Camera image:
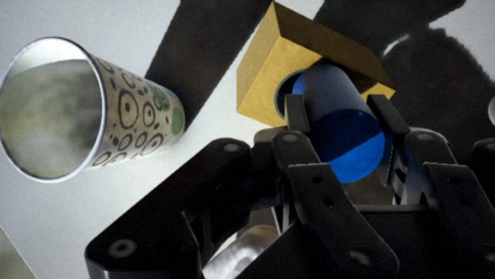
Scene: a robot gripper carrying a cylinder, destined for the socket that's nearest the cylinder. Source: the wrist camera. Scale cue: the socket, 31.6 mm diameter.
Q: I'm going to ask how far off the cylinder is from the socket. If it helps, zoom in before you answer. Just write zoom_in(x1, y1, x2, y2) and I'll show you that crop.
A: zoom_in(210, 10, 450, 250)
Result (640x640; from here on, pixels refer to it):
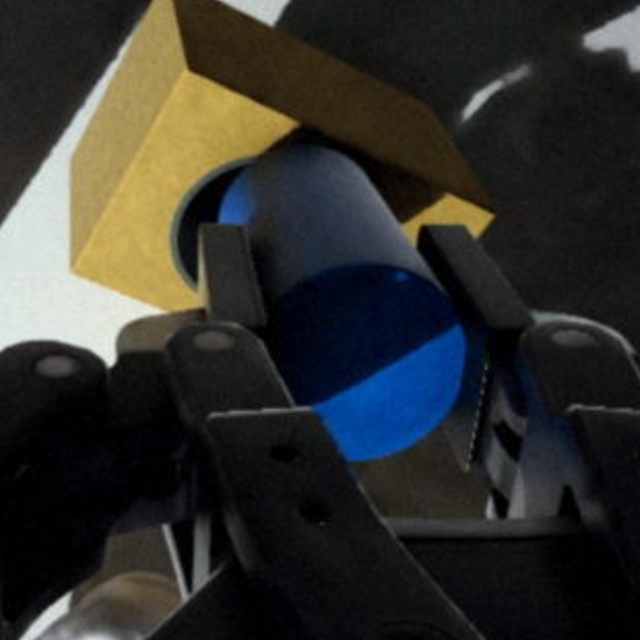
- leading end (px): (298, 223)
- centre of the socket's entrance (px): (259, 236)
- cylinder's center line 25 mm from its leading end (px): (320, 273)
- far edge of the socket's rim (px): (280, 301)
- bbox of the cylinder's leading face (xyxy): [218, 144, 378, 297]
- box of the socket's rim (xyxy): [177, 161, 342, 305]
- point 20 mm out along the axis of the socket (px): (276, 295)
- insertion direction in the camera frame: [-0.02, -0.60, 0.80]
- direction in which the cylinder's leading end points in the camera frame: [0.02, -0.43, 0.90]
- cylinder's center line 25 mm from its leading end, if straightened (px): (323, 299)
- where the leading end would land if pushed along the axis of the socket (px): (294, 212)
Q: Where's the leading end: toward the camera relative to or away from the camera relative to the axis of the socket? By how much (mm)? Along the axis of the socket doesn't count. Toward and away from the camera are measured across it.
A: 2.8 mm toward
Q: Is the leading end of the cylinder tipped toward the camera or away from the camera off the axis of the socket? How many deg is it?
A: 11 degrees away
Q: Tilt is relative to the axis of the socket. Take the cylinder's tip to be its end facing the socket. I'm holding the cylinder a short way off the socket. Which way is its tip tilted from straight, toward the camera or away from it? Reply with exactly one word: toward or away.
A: away
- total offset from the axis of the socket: 8.0 mm
